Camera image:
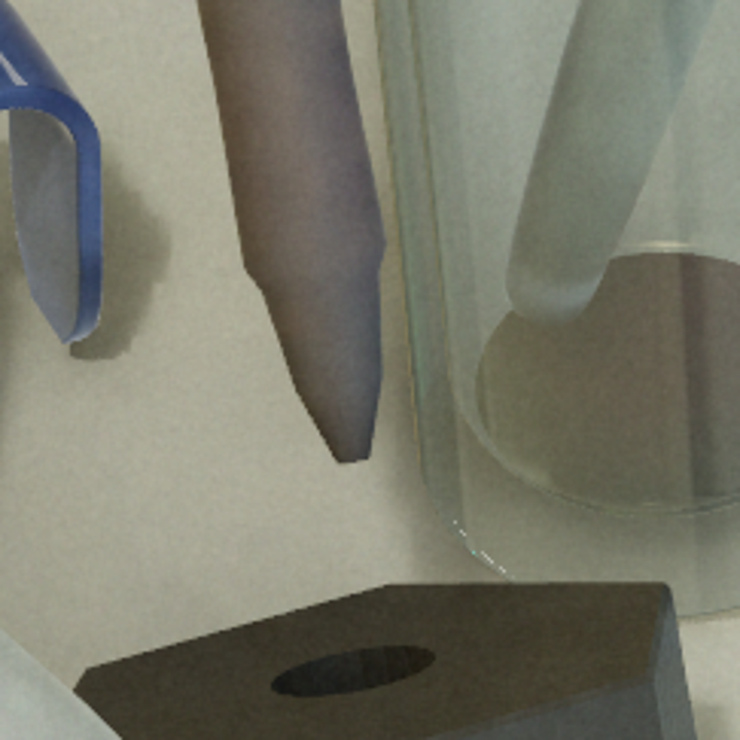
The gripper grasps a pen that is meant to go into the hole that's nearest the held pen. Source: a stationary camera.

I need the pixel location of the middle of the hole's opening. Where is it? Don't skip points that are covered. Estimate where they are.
(353, 670)
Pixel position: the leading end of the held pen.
(353, 460)
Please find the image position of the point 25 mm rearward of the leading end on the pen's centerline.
(293, 140)
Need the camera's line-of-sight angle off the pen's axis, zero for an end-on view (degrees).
82 degrees
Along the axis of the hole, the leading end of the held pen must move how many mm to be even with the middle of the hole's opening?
14.6 mm
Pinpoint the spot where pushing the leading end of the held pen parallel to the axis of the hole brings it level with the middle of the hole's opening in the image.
(387, 642)
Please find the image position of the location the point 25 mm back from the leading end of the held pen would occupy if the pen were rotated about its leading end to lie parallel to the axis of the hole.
(294, 142)
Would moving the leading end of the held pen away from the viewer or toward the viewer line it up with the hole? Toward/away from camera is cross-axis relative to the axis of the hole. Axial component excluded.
toward
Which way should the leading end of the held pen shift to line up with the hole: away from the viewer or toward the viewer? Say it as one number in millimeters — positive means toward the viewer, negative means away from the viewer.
6.8
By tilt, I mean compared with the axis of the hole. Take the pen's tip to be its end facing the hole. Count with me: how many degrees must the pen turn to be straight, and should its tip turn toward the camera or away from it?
4 degrees, away from the camera.
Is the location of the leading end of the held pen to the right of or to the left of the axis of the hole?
right
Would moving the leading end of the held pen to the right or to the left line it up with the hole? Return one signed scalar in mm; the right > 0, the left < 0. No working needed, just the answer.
-3.0
